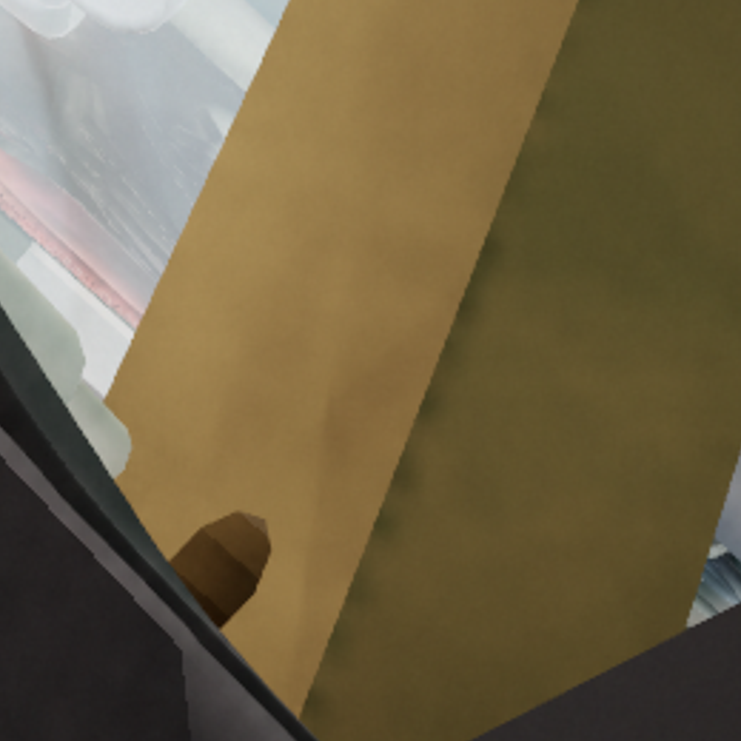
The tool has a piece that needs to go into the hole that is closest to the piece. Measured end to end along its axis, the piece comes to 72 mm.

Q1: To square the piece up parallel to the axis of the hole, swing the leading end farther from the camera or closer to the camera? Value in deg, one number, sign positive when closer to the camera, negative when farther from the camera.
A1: 17

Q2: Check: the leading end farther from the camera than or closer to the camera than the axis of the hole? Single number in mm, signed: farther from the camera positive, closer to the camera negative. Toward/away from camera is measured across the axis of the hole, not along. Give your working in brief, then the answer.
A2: Leading end at (104, 460), hole at (209, 577)
Gap along the axis ≈ 6.7 mm
Pushed straight in, it lands at (206, 550)
Its miss has a component of 19.9 px farther from the camera
Scale that way ≈ 12.46 px/mm
Offset = 19.9 / 12.46 = 1.6 mm
Answer: 1.6

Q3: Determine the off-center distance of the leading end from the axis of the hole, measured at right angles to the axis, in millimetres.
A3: 1.8
